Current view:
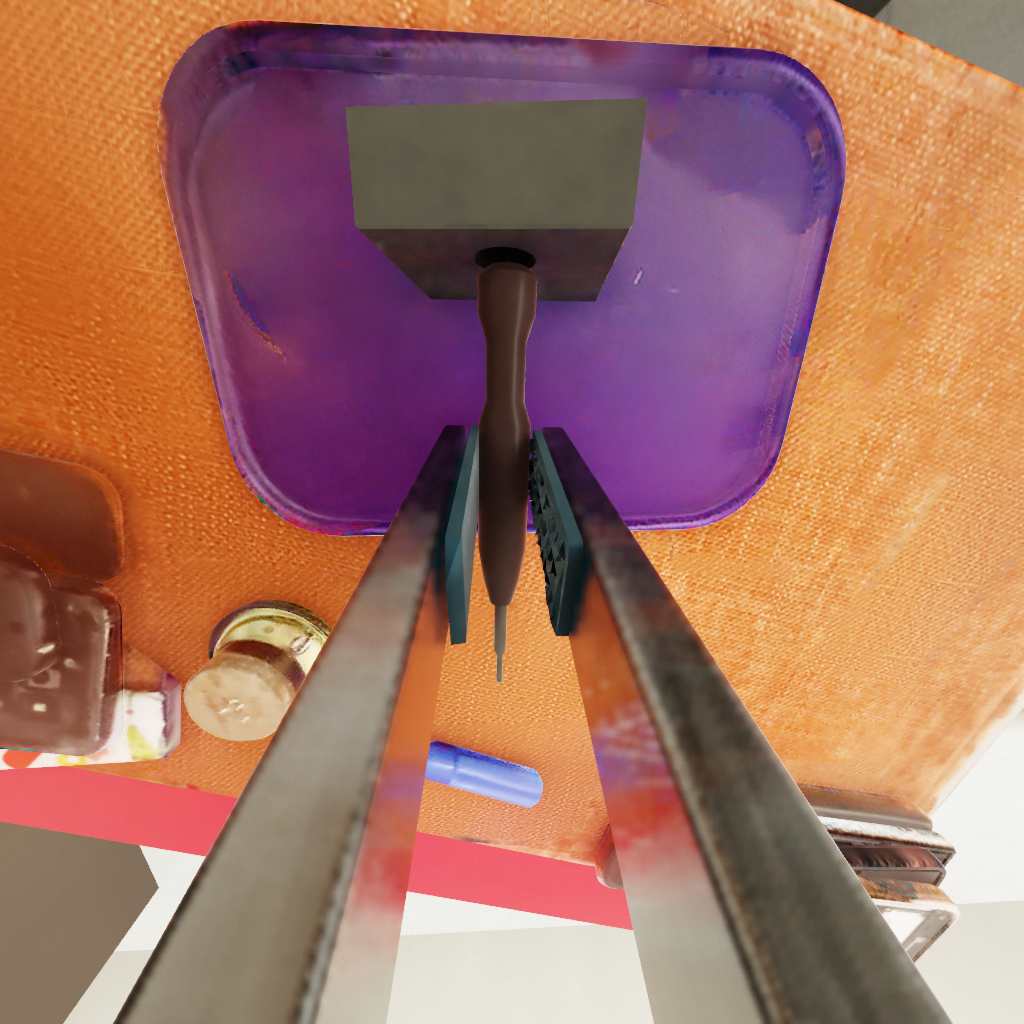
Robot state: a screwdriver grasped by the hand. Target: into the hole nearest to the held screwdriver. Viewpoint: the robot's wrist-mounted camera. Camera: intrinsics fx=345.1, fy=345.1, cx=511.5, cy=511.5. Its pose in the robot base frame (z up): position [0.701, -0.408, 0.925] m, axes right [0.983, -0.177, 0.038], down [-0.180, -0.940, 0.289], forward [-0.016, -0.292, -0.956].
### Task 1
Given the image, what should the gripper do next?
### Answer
Shift the screwdriver 0.07 cm left and 0.18 cm farther from the camera. Then push it straight in.
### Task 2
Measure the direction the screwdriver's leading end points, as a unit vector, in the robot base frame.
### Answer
[0.20, 0.98, 0.01]
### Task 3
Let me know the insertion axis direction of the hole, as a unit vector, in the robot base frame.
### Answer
[0.21, 0.98, 0.00]
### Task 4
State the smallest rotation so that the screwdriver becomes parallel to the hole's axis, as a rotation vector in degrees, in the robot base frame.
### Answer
[0, 0, -1]
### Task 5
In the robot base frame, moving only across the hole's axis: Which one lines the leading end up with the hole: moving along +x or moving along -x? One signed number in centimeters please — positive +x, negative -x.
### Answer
-0.06
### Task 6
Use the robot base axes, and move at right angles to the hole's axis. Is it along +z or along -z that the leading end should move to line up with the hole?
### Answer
-z
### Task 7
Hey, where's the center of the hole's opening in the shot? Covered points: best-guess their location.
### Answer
(505, 260)
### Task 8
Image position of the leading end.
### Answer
(507, 270)
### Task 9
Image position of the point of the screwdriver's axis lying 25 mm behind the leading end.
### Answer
(505, 385)
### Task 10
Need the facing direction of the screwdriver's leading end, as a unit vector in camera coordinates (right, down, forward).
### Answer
[0.03, -0.96, -0.29]
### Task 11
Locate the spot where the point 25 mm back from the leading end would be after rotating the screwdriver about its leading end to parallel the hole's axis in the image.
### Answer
(504, 384)
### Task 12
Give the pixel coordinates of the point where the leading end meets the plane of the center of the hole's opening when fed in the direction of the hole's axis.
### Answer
(508, 257)
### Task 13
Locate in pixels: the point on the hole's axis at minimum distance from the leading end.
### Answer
(504, 273)
